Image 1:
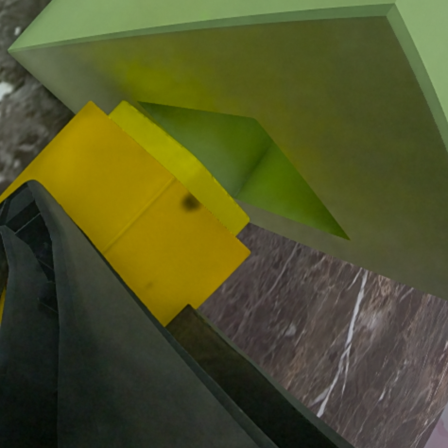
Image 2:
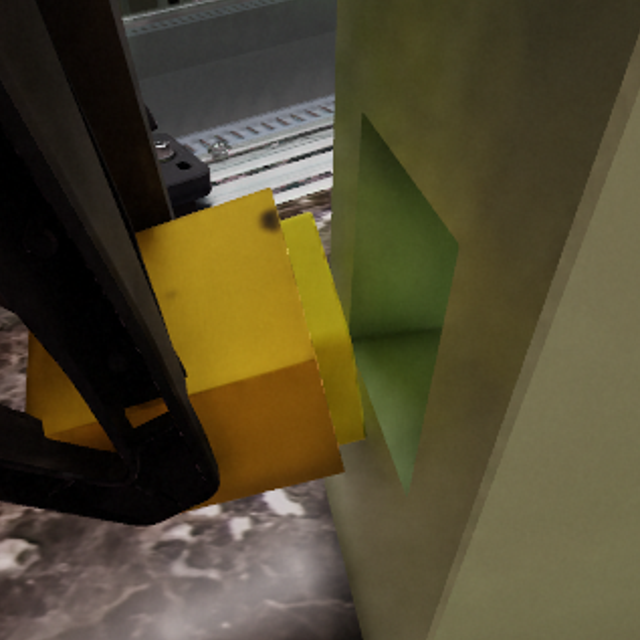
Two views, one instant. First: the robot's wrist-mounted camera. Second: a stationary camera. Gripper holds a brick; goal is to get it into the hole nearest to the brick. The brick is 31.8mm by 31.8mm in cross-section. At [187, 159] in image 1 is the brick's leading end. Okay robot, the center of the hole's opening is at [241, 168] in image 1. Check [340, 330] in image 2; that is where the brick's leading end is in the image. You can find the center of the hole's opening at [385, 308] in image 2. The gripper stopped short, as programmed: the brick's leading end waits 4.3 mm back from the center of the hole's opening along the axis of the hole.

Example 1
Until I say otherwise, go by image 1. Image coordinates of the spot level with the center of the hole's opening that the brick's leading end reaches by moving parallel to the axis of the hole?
[199, 142]
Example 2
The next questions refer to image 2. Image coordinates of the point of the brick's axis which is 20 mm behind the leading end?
[215, 367]
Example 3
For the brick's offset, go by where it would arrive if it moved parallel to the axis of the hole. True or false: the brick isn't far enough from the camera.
False
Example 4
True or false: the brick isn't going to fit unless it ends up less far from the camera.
True
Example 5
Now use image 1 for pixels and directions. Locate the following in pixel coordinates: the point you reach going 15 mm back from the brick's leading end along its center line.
[134, 214]
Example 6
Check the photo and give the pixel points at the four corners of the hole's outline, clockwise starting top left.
[136, 100], [255, 118], [351, 241], [233, 198]
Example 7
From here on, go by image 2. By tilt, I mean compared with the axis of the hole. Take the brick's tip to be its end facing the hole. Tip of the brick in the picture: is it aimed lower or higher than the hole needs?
higher
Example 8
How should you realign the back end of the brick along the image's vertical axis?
Tilt it up
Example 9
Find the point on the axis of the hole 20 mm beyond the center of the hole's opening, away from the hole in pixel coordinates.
[236, 328]
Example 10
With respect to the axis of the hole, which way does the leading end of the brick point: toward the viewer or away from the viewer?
toward
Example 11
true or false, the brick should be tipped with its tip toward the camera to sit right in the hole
false
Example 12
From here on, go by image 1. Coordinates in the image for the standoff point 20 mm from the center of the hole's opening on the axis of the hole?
[181, 253]
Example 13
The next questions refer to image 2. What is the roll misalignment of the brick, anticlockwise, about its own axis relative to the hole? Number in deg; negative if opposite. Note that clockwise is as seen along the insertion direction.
-13.7
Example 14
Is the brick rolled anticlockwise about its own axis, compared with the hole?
no
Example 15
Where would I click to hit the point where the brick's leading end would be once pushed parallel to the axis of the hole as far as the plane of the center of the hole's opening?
[368, 326]
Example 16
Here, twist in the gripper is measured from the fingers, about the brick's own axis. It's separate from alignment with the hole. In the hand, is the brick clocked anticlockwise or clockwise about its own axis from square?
clockwise
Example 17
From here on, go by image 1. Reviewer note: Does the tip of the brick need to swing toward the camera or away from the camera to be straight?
The tip needs to swing 8.8° away from the camera.
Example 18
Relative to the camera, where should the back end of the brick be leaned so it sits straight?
Toward the camera
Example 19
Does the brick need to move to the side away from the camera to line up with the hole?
No
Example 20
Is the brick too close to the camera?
No.
